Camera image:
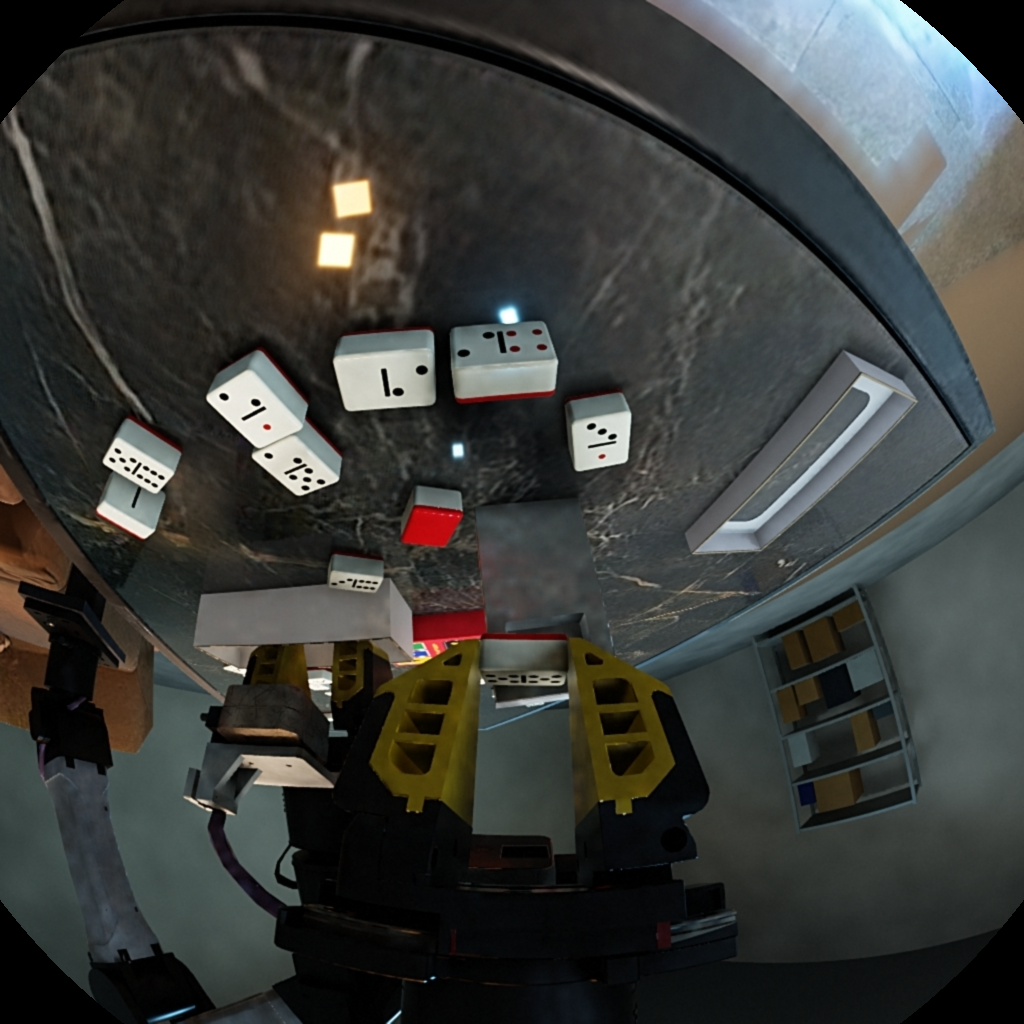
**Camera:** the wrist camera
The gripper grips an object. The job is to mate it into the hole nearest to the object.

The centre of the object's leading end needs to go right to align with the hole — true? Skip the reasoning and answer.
yes
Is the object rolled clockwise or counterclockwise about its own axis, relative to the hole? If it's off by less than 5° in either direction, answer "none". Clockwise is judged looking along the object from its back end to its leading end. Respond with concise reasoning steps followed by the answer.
Across its leading end, its midline runs from (485, 668) to (563, 668)
Matched to the hole, that would run from (485, 673) to (563, 663)
So it's rolled about 9° clockwise
Answer: clockwise
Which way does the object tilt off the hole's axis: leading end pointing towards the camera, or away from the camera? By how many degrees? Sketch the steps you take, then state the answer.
Leading end at (524, 668)
20 mm back along its center line: (523, 653)
If it were straight, that would be at (528, 655)
The difference has a component of 0.7 px away from the camera
At about 2.94 px/mm, that's 0.7 / 2.94 = 0.2 mm
Its back end leans asin(0.2 / 20) = 1° that way, so its leading end points towards the camera
Answer: towards, 1°
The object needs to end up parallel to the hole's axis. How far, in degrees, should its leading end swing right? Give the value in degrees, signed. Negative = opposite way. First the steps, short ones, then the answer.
Leading end at (524, 668)
20 mm back along its center line: (523, 653)
If it were straight, that would be at (528, 655)
The difference has a component of 4.8 px left
At about 3.08 px/mm, that's 4.8 / 3.08 = 1.6 mm
Its back end leans asin(1.6 / 20) = 5° that way, so its leading end points right
Answer: -5
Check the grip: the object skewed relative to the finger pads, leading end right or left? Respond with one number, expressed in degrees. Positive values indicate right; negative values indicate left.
0
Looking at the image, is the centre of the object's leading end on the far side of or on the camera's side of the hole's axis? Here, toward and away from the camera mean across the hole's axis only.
camera's side
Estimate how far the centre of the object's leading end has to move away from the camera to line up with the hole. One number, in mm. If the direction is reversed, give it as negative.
17.7
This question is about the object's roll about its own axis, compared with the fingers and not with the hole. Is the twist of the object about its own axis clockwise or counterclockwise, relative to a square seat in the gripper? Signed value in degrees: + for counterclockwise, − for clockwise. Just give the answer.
-1
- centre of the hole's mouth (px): (548, 637)
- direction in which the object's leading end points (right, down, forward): [0.04, 0.58, 0.82]
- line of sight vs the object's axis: 15°
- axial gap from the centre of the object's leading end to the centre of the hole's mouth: 10.3 mm
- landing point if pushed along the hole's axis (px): (522, 674)
